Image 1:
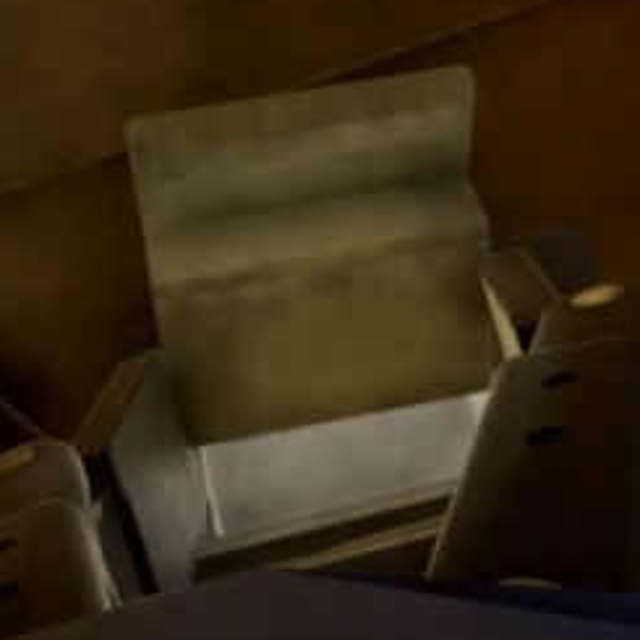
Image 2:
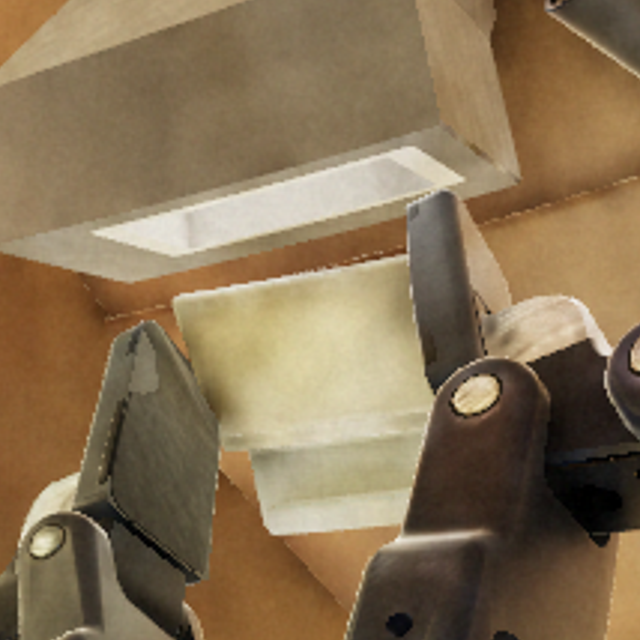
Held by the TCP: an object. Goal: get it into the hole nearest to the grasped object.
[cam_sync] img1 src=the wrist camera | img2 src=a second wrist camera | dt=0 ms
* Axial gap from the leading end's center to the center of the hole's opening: 9.3 mm
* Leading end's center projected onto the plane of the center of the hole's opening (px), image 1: (324, 391)
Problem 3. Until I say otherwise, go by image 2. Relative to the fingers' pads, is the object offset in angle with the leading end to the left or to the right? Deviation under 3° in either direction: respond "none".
Right
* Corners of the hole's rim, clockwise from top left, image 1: (189, 397), (476, 327), (525, 459), (217, 538)
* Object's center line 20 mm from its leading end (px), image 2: (346, 395)
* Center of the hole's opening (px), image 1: (353, 428)
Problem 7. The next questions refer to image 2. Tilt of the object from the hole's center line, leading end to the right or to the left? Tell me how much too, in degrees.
2° left
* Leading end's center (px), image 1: (323, 365)
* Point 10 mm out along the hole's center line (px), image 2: (287, 272)
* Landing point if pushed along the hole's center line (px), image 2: (312, 212)
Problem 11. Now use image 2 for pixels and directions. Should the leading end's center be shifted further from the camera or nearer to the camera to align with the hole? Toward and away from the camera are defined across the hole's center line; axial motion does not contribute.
Nearer
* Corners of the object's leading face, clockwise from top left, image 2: (168, 297), (223, 285), (470, 238), (439, 248)
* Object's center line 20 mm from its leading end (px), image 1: (319, 270)
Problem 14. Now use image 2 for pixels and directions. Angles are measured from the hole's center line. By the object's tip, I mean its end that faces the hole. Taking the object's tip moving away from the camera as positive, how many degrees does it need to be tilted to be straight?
13°
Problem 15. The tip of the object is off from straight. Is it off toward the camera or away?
toward
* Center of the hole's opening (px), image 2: (278, 209)
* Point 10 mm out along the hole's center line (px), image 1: (353, 401)
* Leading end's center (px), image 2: (321, 269)
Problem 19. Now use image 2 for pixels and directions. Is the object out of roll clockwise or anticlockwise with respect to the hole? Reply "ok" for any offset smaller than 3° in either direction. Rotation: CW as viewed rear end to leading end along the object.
ok
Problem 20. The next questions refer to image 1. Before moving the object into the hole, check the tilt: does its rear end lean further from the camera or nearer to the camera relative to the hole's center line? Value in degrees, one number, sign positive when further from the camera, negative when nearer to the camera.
13
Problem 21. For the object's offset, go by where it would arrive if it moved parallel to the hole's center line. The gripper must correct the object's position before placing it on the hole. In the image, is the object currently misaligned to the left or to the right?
To the left
